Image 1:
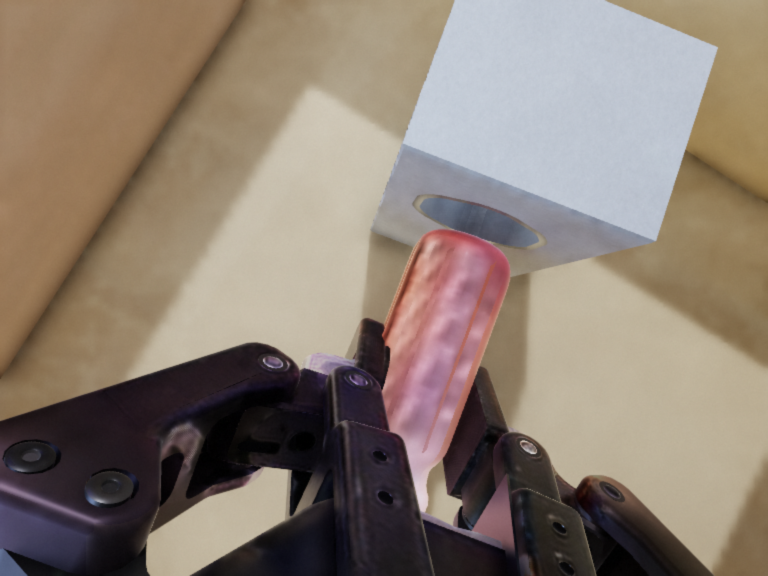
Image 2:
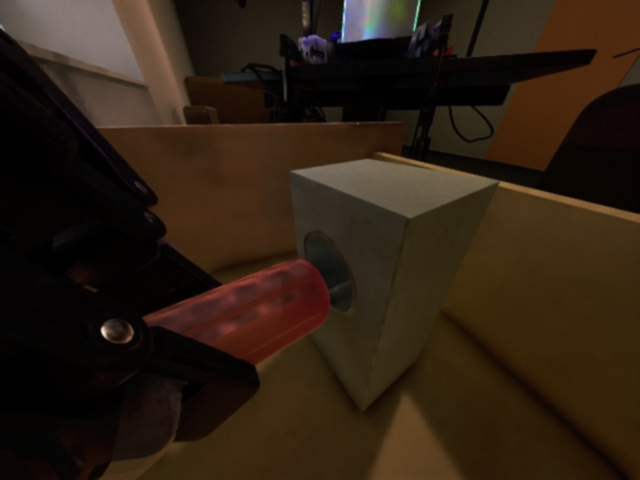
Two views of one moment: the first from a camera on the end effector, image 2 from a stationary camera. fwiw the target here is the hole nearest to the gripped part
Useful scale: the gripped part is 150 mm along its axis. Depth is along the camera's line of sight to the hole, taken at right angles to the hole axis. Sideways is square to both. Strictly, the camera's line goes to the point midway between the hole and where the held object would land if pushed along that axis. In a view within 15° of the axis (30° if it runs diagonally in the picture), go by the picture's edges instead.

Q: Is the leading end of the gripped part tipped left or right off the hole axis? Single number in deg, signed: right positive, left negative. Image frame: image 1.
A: 1
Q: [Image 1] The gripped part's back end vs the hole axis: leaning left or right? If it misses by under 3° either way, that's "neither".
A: neither
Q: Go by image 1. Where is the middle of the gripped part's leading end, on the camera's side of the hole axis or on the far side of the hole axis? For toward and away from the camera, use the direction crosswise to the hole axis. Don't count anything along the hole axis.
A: far side
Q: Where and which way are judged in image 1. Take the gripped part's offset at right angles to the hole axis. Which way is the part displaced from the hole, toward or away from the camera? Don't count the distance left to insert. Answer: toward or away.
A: away
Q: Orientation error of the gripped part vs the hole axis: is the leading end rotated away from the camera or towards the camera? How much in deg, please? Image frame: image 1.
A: 1° towards
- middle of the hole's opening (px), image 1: (477, 223)
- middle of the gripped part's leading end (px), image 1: (470, 237)
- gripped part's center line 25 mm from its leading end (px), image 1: (440, 320)
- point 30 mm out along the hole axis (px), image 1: (441, 325)
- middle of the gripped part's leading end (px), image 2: (319, 284)
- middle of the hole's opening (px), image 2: (325, 273)
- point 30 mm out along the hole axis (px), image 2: (255, 306)
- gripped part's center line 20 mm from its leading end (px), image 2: (275, 305)
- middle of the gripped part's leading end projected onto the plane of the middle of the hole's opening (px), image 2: (326, 280)
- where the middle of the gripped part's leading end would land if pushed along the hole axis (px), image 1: (474, 226)
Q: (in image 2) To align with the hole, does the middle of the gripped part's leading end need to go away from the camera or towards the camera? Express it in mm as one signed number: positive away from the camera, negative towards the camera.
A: -3
